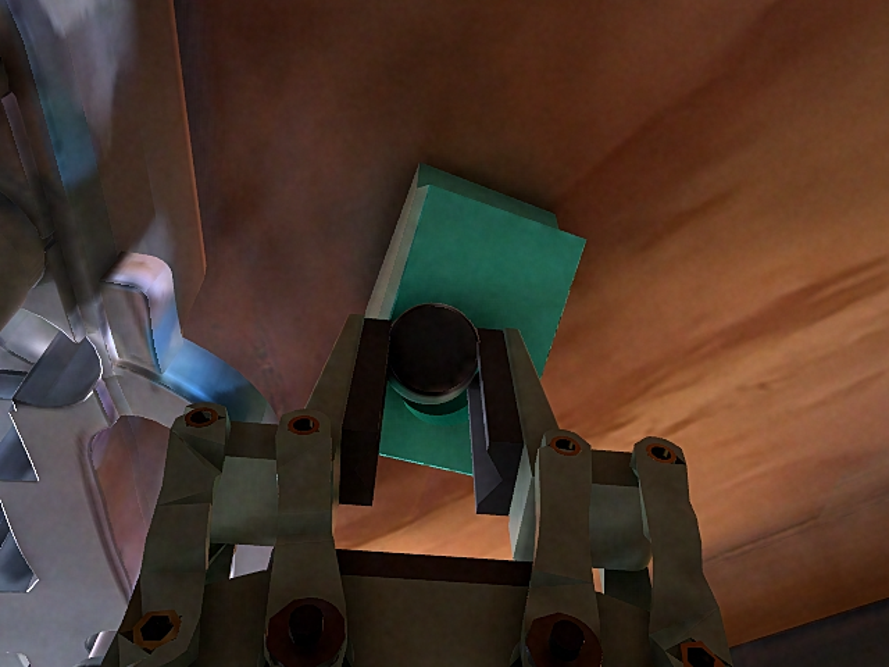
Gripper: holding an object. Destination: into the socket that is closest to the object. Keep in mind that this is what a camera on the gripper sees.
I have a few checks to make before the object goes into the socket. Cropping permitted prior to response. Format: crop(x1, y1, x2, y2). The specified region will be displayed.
crop(260, 230, 540, 510)
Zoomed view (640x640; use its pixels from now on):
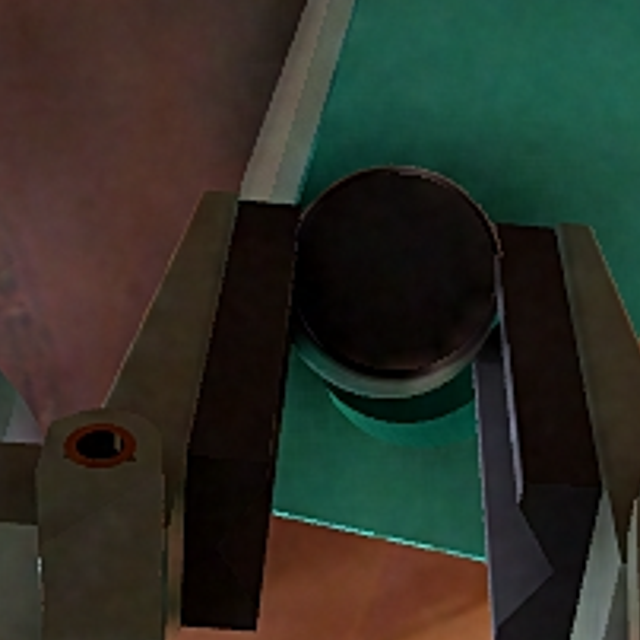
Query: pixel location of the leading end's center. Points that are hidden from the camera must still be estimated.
[388, 286]
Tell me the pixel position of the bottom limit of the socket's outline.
[431, 448]
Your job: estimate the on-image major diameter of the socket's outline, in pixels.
236 px
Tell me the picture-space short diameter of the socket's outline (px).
222 px
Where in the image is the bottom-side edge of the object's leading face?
[390, 398]
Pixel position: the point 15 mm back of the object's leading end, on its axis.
[394, 274]
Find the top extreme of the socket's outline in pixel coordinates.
[431, 217]
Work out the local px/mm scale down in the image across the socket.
7.2
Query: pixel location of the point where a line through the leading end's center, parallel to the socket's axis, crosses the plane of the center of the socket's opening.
[377, 275]
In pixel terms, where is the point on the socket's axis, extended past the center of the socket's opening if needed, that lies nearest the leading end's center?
[444, 346]
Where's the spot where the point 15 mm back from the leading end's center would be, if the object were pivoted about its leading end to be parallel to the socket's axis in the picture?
[414, 310]
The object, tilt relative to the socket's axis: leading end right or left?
right
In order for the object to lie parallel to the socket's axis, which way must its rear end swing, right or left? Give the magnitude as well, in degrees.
right, 9°
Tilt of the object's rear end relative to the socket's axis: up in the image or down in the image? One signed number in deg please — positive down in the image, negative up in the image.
-17
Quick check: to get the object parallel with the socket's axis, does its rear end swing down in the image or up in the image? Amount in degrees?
down, 17°
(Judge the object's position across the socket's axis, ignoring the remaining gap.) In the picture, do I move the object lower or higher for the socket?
Move it lower in the picture.
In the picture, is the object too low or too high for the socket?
It's too high in the picture.
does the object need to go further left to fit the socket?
no
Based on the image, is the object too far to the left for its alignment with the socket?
Yes
